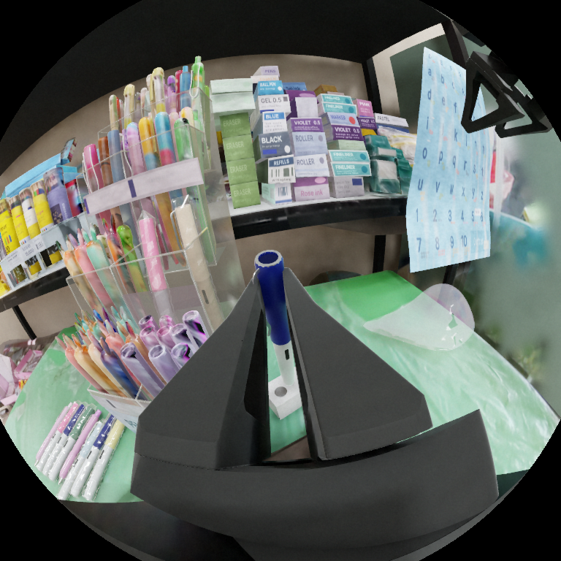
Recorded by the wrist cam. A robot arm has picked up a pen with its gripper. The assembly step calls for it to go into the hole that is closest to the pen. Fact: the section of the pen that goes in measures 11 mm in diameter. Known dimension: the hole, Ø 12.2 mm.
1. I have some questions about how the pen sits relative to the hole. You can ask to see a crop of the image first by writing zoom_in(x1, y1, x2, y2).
zoom_in(240, 320, 340, 420)
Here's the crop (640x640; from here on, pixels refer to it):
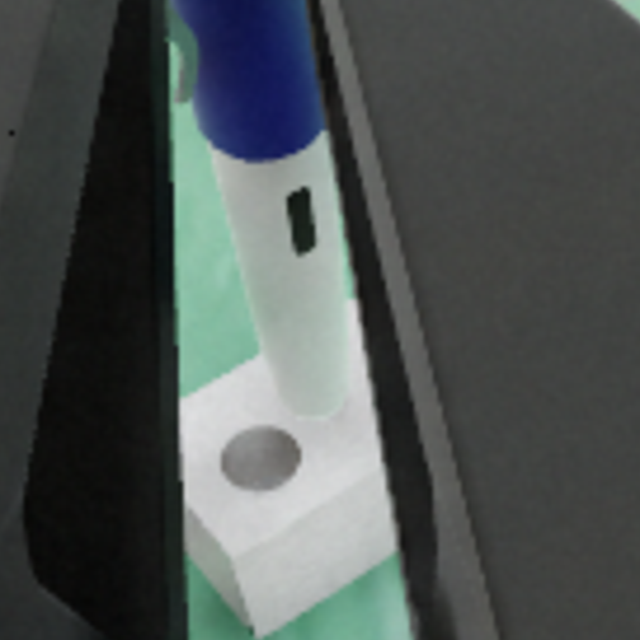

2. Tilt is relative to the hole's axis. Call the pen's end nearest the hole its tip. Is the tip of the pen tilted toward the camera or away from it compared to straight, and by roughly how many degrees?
Away from the camera, 14°

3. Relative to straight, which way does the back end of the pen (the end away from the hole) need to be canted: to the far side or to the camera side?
Far side

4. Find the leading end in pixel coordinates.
[314, 394]

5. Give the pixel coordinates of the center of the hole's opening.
[260, 458]

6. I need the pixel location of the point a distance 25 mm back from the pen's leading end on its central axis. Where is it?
[302, 328]

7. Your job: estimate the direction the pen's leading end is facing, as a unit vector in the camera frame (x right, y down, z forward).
[0.09, 0.73, 0.68]

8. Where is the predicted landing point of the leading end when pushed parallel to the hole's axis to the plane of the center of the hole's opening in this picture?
[324, 453]

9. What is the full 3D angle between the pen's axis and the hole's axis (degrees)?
14
